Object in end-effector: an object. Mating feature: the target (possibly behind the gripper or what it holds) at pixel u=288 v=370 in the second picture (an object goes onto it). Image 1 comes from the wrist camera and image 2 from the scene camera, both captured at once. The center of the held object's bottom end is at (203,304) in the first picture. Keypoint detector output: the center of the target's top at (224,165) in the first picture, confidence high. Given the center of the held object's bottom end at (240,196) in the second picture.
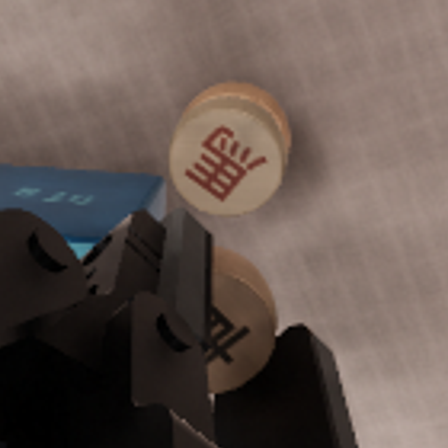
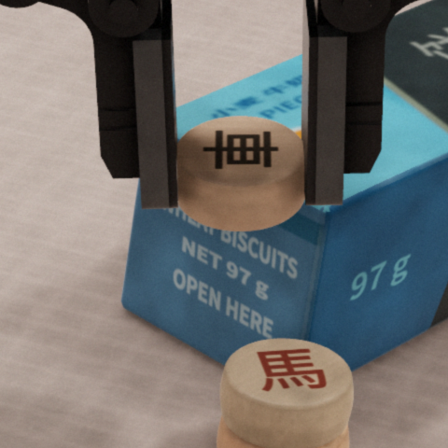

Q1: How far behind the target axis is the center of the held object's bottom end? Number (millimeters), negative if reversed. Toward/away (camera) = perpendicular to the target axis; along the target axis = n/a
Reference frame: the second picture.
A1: 10

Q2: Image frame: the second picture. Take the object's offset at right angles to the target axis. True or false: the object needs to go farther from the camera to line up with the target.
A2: False

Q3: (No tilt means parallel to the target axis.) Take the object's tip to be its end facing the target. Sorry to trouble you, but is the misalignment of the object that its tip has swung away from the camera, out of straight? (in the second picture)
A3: Yes

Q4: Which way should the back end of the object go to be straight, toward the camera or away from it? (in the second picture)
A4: Away from the camera, by 6°.
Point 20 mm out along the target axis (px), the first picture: (214,202)
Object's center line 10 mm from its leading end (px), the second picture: (240,151)
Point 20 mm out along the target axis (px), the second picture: (295,278)
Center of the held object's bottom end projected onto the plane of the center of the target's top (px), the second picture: (231,337)
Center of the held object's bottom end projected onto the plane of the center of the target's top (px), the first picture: (221,230)
